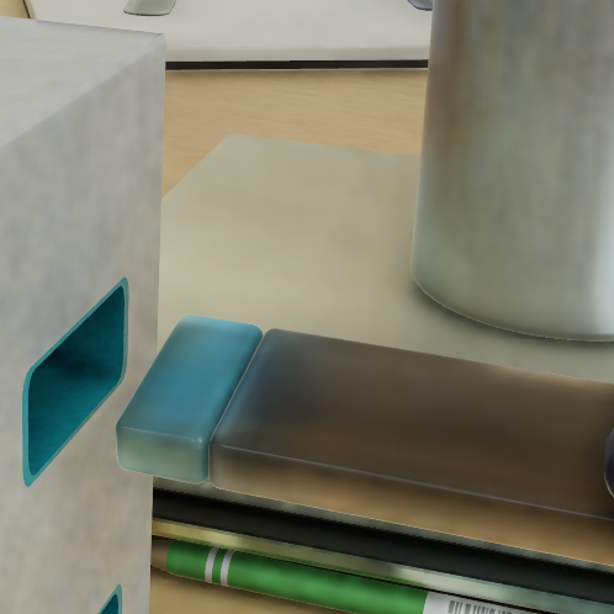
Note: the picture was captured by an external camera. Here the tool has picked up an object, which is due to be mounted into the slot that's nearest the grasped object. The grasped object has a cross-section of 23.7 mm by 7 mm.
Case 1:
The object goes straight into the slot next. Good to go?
No. Roll the object 11 degrees clockwise, as seen from its tail end. Then guide it straight in.
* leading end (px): (148, 387)
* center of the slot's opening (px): (79, 376)
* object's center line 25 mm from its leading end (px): (362, 425)
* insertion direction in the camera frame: [-0.94, -0.16, 0.29]
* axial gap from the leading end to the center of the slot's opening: 8.5 mm
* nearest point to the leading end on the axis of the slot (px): (148, 388)
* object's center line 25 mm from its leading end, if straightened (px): (362, 425)
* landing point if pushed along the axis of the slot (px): (79, 375)
